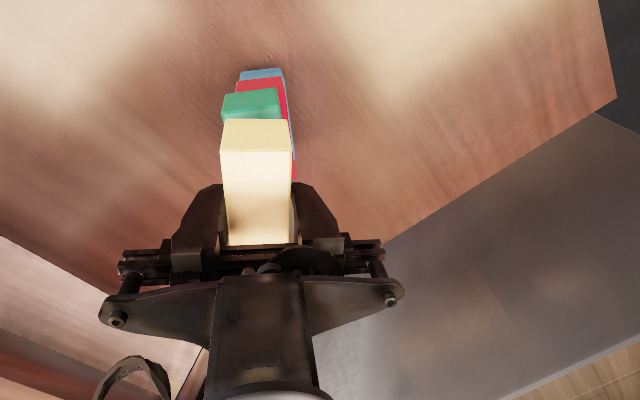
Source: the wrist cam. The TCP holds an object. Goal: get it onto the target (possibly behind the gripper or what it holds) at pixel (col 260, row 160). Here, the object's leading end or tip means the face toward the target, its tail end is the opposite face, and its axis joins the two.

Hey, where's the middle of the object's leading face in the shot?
(258, 173)
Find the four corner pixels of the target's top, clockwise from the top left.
(219, 112), (280, 103), (295, 200), (244, 208)
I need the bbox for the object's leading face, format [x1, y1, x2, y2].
[224, 118, 287, 219]
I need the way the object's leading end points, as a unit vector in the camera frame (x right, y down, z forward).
[-0.15, -0.61, 0.78]
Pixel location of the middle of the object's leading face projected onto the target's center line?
(261, 174)
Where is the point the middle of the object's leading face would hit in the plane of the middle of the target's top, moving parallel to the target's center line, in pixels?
(257, 159)
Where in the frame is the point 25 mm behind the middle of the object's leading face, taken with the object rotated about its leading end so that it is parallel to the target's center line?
(258, 201)
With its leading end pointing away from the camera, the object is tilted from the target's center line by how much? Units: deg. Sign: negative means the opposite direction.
-4
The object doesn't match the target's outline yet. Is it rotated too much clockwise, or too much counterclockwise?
It's rotated too much clockwise.
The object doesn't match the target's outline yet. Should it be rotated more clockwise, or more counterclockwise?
It should be rotated more counterclockwise.
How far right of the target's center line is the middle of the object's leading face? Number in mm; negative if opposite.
-2
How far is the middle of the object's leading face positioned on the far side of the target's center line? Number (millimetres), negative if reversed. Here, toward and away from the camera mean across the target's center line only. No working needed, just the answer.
-1
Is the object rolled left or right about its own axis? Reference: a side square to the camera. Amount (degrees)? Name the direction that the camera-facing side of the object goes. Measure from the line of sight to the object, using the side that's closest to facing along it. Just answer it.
0°
